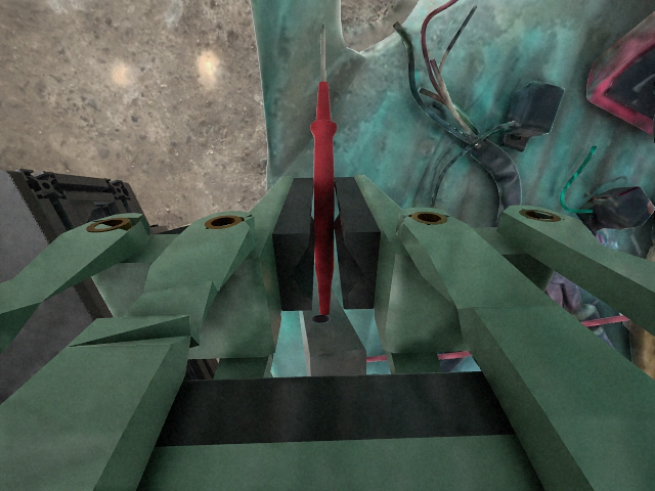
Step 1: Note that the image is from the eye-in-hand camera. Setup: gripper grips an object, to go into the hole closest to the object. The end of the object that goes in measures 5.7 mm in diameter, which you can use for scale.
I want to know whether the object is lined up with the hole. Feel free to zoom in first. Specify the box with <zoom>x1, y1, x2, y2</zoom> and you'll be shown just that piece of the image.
<zoom>280, 230, 390, 340</zoom>
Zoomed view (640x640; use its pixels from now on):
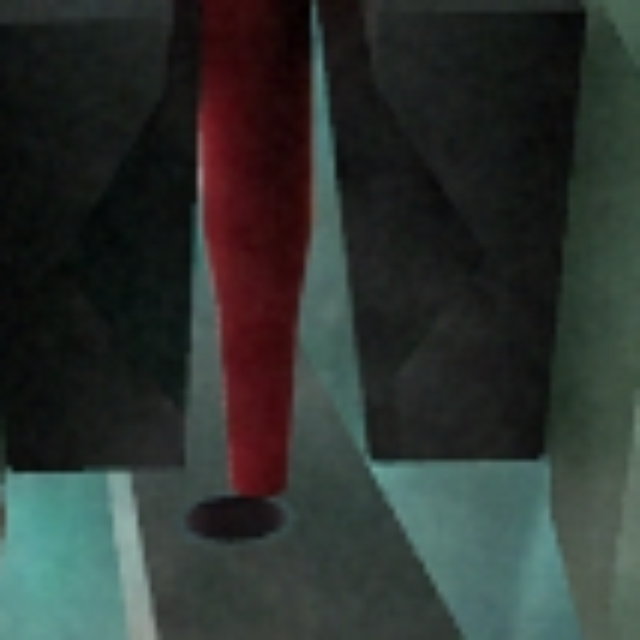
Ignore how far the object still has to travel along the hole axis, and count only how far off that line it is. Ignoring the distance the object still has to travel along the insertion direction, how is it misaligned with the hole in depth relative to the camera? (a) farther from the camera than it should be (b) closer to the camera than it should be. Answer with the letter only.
b
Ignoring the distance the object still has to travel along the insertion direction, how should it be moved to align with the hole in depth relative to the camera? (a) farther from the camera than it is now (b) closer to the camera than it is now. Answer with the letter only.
a
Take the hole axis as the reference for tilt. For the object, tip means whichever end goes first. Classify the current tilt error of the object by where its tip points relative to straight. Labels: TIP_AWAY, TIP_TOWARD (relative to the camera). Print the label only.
TIP_TOWARD
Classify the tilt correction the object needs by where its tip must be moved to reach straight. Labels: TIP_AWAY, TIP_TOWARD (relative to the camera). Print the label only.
TIP_AWAY
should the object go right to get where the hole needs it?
no
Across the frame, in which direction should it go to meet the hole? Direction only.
left
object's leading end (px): (259, 487)
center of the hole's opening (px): (235, 518)
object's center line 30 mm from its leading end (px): (256, 43)
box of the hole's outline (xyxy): [183, 495, 286, 542]
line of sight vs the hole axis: 64°
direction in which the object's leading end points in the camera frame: [0.01, 1.00, 0.04]
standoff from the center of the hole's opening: 4.7 mm
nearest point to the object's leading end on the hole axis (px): (233, 455)
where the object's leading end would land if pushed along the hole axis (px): (261, 553)
